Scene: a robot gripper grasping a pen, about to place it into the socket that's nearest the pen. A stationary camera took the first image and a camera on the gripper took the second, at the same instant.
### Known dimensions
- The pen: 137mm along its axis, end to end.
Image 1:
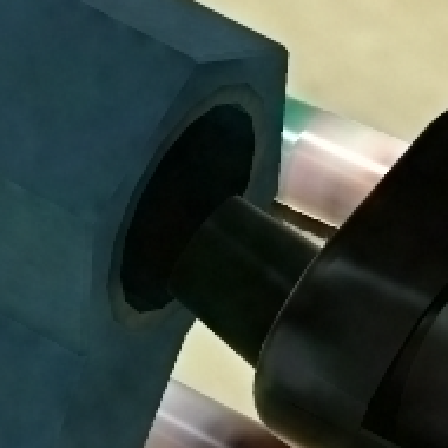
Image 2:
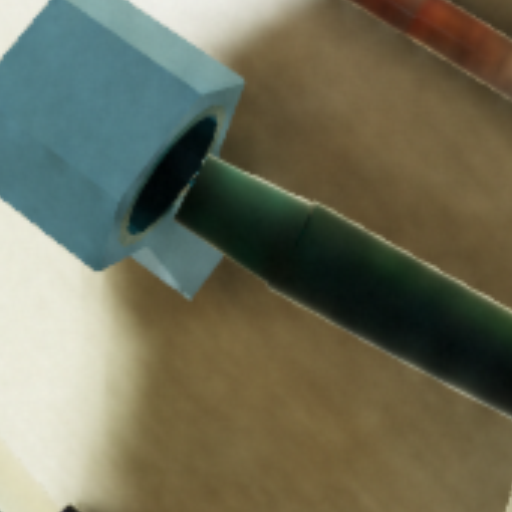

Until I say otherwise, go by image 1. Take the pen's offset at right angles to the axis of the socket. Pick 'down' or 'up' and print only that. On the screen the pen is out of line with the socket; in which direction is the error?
down
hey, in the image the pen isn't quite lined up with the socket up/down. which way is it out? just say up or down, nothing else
down
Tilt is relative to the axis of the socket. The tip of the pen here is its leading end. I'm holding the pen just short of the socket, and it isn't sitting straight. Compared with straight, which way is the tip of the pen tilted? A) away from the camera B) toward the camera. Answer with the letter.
B
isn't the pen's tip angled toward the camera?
yes
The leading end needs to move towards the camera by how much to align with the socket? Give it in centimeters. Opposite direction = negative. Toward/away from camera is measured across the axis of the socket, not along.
0.10
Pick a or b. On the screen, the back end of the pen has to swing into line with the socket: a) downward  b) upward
b
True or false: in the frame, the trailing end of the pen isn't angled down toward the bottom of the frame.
False
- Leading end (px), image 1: (201, 242)
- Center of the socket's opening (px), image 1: (188, 208)
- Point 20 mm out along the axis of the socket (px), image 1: (409, 323)
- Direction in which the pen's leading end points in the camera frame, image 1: [-0.77, -0.60, 0.22]
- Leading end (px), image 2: (189, 186)
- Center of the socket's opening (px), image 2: (173, 175)
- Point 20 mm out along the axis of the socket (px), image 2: (313, 275)
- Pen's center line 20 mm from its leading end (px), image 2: (335, 269)
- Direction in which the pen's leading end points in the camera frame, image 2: [-0.87, -0.50, -0.02]
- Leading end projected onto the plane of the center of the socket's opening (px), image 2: (177, 177)
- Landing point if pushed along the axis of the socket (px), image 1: (181, 232)
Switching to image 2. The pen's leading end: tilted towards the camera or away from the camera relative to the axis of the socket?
Towards
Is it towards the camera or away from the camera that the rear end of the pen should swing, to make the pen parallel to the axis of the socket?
Towards
